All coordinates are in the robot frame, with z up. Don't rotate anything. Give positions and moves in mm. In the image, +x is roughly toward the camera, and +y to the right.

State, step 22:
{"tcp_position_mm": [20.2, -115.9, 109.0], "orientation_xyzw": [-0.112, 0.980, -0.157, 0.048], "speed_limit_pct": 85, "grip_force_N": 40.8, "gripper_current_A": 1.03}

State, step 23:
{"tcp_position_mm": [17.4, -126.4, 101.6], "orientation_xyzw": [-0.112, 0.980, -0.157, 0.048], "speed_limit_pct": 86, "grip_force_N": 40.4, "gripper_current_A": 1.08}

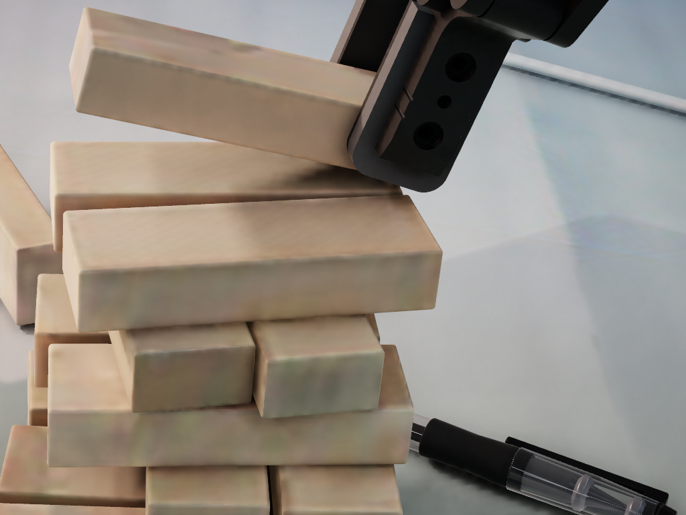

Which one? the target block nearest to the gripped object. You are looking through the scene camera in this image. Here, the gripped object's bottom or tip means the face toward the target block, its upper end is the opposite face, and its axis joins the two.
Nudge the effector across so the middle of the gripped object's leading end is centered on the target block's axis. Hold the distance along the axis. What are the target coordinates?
[18.1, -129.2, 101.6]
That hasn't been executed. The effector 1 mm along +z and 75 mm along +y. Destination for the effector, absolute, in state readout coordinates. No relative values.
[17.4, -51.4, 102.6]
